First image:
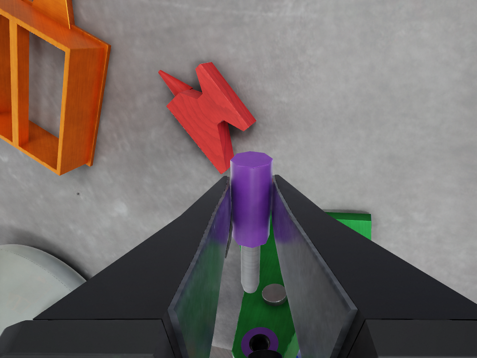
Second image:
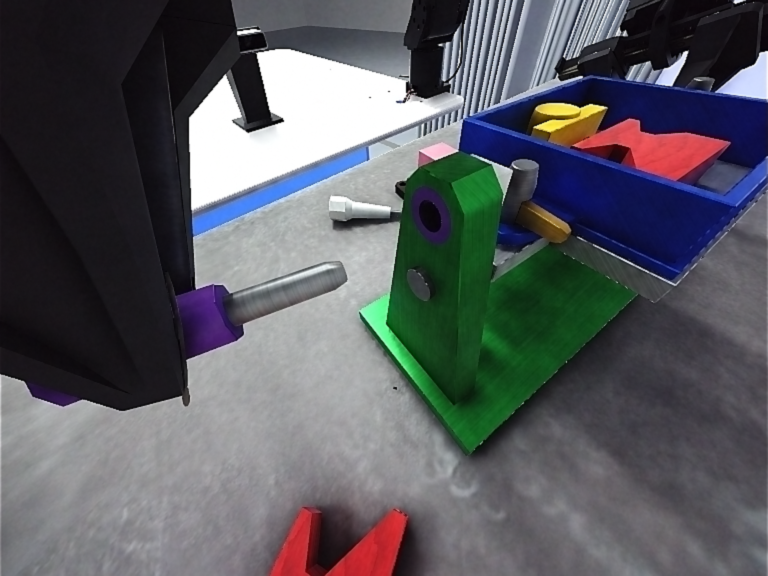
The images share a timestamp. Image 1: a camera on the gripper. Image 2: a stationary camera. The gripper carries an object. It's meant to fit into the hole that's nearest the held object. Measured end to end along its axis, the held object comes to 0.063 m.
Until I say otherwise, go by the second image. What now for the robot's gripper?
Tilt the object's tail end 8° down in the image and 6° toward the camera, pivoting on its leading end. Move the object 2.3 mm up in the image and 1.4 mm toward the camera. Then guide it straight in.
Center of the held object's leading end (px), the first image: (250, 288)
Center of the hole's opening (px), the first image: (259, 343)
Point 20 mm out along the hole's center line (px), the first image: (253, 312)
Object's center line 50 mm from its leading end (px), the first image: (251, 190)
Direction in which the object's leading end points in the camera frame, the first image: [0.01, 0.89, 0.45]
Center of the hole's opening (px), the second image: (430, 216)
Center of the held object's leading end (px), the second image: (344, 271)
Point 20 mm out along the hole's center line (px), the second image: (375, 244)
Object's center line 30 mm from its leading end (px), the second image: (226, 312)
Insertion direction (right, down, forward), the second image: [0.81, -0.48, 0.34]
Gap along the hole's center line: 31.1 mm
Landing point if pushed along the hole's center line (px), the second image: (430, 224)
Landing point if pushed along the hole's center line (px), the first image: (259, 338)
